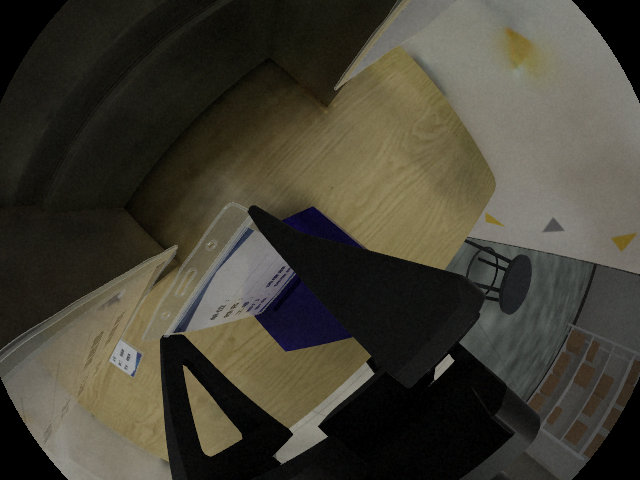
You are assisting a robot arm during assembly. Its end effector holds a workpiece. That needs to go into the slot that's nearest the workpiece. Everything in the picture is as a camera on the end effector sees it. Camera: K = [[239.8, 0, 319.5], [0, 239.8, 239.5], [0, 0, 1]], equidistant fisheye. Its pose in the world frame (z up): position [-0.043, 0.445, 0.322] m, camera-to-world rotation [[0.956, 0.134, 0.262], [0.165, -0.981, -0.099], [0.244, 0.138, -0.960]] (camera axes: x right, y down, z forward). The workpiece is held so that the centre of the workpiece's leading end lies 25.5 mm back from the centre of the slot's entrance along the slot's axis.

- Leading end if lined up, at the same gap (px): (284, 283)
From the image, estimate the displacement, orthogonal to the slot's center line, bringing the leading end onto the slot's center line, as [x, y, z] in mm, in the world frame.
[-3.4, -2.5, -2.1]
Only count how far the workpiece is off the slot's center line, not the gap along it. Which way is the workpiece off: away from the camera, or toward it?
toward
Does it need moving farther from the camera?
Yes.
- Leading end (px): (289, 281)
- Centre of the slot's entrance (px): (298, 281)
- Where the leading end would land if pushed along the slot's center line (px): (302, 280)
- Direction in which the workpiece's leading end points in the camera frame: [0.24, 0.15, 0.96]
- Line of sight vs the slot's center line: 25.9°
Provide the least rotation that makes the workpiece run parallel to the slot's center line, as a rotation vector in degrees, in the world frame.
[2, -6, 3]
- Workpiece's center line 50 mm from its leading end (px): (260, 282)
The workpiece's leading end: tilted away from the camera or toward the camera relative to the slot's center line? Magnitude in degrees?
Away, 7.0°
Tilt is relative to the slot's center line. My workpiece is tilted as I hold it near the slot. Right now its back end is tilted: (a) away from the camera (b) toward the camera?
b
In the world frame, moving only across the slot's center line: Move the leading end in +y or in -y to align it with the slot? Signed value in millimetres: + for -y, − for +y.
2.5
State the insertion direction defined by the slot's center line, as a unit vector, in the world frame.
[0.60, -0.15, -0.79]
